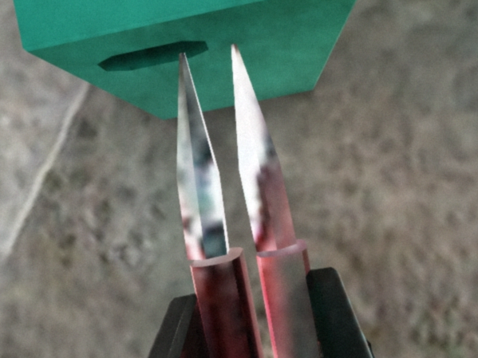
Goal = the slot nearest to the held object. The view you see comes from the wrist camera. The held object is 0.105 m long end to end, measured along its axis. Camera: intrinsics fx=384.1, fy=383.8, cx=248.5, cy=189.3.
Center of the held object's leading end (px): (207, 48)
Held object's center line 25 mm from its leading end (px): (230, 172)
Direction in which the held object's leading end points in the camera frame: [-0.18, -0.98, -0.04]
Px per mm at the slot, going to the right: 5.0
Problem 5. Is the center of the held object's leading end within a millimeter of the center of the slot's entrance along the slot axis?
Yes
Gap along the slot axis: 0.7 mm
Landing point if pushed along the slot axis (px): (206, 44)
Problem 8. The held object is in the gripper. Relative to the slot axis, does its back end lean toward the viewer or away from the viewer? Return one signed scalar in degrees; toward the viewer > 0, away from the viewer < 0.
-1
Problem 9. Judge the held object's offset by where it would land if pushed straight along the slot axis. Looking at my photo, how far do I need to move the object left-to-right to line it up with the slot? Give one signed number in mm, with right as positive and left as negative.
-10.8 mm
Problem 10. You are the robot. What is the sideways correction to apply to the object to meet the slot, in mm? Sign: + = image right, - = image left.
-10.8 mm
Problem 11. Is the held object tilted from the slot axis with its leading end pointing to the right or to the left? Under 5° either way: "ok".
ok
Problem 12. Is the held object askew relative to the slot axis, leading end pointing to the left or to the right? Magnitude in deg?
0°
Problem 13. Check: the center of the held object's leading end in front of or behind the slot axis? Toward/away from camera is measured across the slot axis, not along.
In front
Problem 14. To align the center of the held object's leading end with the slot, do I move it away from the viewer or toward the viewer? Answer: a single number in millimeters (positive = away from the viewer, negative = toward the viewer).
2.3
